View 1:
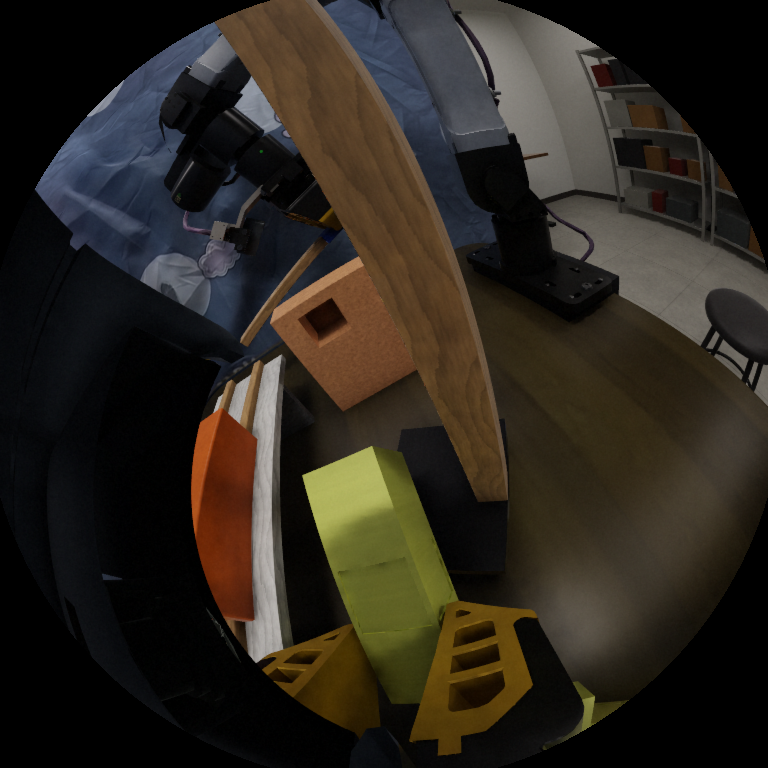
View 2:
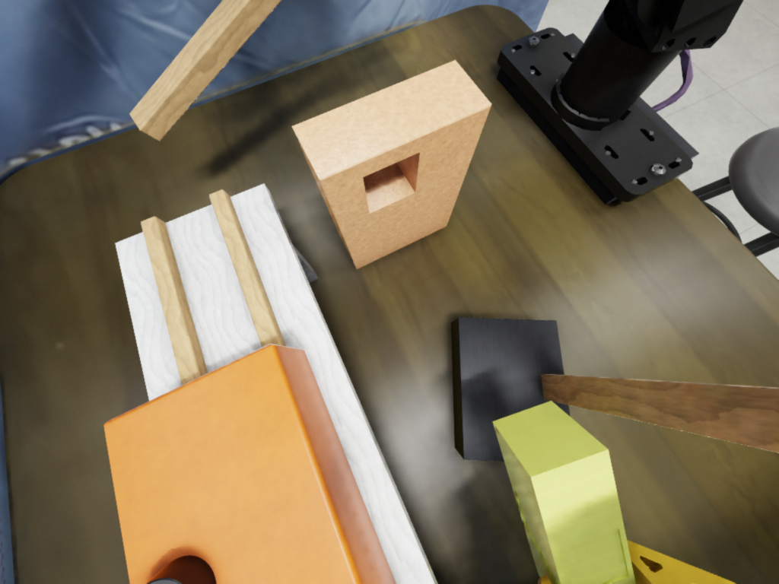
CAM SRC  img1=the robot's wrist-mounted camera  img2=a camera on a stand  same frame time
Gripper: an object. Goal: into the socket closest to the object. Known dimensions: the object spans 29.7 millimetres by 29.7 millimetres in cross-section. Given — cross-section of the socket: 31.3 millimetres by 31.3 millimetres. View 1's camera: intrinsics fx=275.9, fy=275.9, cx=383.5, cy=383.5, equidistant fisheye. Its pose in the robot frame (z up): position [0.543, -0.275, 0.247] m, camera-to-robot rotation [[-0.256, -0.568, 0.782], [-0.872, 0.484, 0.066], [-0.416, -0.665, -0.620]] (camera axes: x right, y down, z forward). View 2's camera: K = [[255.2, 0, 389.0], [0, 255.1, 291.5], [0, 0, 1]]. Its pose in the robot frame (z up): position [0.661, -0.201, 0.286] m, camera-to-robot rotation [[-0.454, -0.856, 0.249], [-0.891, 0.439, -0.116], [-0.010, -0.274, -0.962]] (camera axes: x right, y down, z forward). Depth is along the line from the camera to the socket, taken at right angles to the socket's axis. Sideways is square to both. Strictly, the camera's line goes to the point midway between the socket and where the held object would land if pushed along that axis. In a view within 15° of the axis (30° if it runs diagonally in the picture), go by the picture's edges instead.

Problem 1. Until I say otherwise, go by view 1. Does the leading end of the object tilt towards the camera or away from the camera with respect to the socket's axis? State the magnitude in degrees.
26 degrees towards
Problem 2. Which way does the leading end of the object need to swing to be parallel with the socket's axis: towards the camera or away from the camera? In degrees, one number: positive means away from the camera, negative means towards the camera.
26
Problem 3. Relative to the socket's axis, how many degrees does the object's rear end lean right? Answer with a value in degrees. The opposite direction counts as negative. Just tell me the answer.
4
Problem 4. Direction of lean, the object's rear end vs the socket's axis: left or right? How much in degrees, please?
4 degrees right
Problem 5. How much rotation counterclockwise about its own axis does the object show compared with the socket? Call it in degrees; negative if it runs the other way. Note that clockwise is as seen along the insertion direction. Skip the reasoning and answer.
5
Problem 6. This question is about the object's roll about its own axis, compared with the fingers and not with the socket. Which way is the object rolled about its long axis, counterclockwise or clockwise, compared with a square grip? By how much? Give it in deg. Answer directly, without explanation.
6 degrees counterclockwise
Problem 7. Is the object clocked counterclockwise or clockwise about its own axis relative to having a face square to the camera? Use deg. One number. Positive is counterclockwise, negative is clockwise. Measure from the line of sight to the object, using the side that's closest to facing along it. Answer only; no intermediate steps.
26
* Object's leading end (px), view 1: [355, 463]
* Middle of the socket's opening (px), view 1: [325, 323]
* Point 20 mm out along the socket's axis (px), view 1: [327, 334]
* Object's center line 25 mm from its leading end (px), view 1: [376, 525]
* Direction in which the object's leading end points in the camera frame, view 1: [-0.33, -0.84, 0.42]
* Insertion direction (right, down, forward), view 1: [-0.26, -0.57, 0.78]
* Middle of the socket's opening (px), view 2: [392, 185]
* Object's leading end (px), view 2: [542, 433]
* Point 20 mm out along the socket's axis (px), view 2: [409, 214]
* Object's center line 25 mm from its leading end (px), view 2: [554, 481]
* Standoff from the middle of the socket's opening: 137.0 mm
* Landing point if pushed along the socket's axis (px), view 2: [392, 186]
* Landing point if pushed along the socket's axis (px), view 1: [325, 323]
